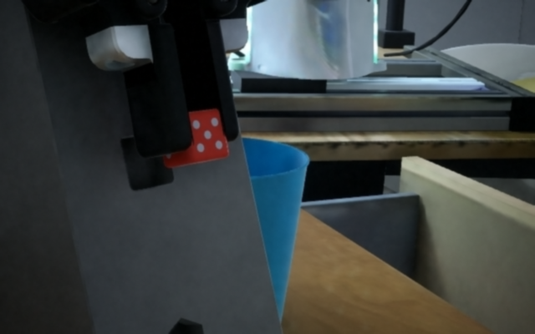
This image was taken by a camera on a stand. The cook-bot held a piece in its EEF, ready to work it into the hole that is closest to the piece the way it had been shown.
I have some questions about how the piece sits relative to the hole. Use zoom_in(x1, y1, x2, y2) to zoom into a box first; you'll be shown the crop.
zoom_in(90, 70, 230, 210)
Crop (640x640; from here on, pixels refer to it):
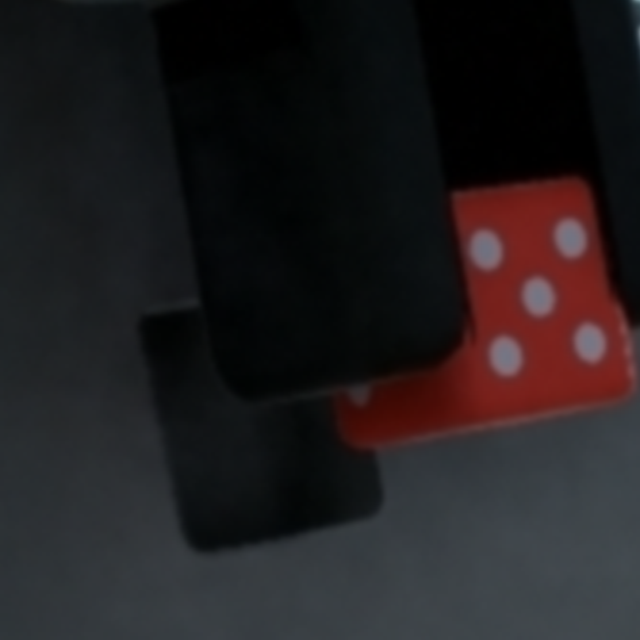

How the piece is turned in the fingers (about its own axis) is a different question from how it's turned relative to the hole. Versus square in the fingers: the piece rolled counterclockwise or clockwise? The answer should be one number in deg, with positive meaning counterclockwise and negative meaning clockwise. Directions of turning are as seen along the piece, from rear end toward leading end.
-0.2

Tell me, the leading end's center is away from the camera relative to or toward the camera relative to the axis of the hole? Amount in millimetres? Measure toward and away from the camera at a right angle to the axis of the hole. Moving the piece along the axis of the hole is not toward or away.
0 mm

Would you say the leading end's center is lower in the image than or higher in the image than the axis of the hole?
Higher

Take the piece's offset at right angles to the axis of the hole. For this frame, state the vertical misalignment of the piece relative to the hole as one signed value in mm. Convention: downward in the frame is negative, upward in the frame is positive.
+3 mm

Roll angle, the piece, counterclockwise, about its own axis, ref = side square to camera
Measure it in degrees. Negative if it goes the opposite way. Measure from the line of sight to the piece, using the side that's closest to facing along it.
-4.2
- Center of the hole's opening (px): (263, 413)
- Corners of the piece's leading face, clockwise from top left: (293, 231), (474, 208), (514, 423), (334, 454)
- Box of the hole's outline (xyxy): [134, 275, 388, 557]

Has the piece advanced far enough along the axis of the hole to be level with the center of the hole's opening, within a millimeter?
No
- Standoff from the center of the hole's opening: 19 mm
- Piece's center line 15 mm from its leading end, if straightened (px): (540, 293)
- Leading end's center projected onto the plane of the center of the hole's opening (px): (251, 370)
